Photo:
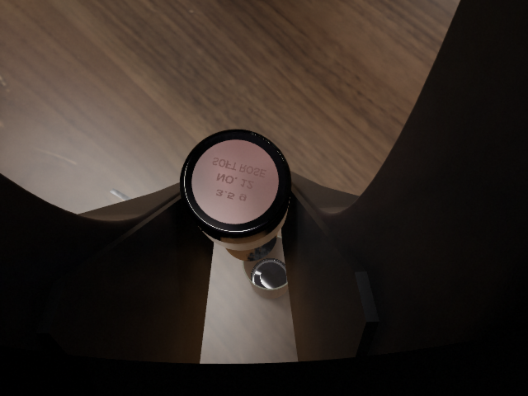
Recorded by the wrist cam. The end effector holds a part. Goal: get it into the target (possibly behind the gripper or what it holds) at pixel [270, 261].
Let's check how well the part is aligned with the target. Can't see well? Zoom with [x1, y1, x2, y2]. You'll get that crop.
[150, 160, 320, 330]
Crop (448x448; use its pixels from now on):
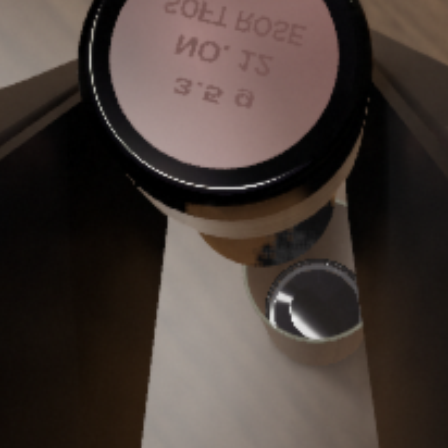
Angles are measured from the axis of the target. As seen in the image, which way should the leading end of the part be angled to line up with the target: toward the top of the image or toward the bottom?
bottom
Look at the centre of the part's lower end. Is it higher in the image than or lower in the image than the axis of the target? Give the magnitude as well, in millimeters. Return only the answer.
higher, 4 mm
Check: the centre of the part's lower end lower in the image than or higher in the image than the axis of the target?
higher
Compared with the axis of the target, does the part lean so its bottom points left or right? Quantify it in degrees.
0°
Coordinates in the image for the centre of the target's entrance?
x=316, y=268
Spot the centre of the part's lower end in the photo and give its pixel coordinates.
x=261, y=193
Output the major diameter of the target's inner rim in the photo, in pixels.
139 px
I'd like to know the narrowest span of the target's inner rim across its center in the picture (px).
137 px
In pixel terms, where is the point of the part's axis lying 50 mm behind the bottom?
x=234, y=92
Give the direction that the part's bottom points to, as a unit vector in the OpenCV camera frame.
[0.01, 0.21, 0.98]
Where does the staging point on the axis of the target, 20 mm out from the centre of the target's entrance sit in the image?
x=315, y=244
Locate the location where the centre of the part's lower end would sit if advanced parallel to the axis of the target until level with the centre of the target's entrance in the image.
x=271, y=235
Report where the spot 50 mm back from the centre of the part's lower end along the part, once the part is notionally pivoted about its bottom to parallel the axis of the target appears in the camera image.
x=230, y=60
